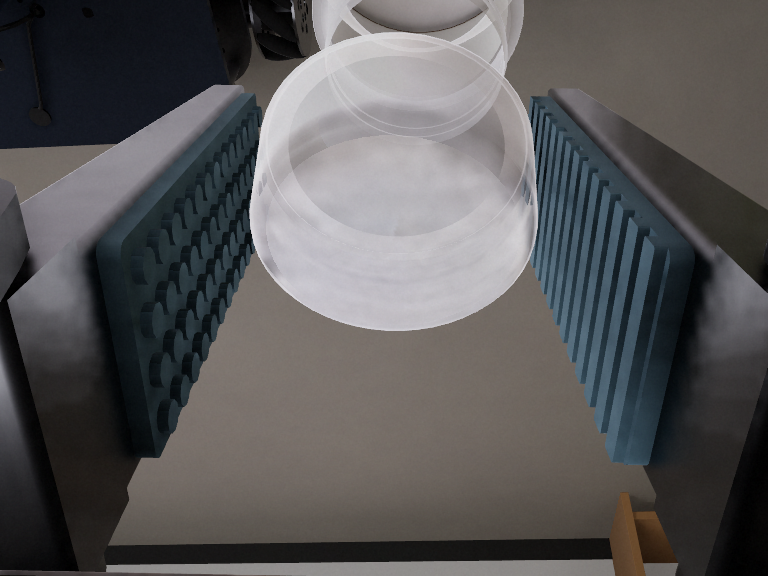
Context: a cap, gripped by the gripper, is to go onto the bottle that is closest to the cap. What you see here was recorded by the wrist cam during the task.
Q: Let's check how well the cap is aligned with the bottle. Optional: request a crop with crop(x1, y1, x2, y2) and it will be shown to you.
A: crop(180, 0, 580, 400)
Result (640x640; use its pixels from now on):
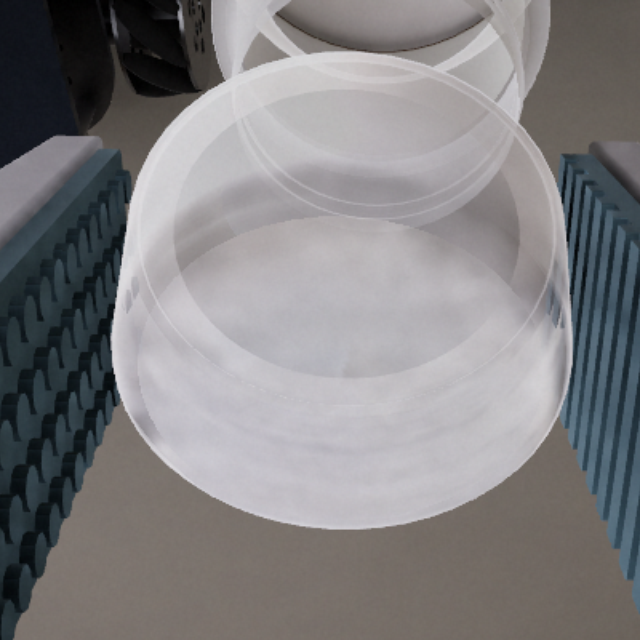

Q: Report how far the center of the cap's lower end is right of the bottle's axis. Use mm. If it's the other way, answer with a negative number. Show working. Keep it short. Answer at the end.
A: Leading end at (345, 249), bottle at (376, 101)
Gap along the axis ≈ 27.4 mm
Pushed straight on, it lands at (352, 105)
Its miss has a component of 23.9 px left
Scale that way ≈ 8.7 px/mm
Offset = 23.9 / 8.7 = 2.7 mm
So: -2.7

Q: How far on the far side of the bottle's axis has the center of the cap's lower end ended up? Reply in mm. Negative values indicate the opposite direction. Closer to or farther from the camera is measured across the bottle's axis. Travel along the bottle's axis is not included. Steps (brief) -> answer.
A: Leading end at (345, 249), bottle at (376, 101)
Gap along the axis ≈ 27.4 mm
Pushed straight on, it lands at (352, 105)
Its miss has a component of 4.7 px away from the camera
Scale that way ≈ 7.93 px/mm
Offset = 4.7 / 7.93 = 0.6 mm
So: 0.6

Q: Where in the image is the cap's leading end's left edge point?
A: (131, 243)

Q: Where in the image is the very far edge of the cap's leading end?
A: (341, 406)

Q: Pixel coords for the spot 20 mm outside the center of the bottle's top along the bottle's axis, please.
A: (374, 202)

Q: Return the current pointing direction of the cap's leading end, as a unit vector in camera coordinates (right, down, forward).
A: [0.04, -0.72, 0.69]

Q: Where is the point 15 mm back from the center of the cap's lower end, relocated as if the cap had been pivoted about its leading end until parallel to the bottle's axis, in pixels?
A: (340, 351)

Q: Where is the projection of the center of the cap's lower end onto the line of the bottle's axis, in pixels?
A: (373, 245)
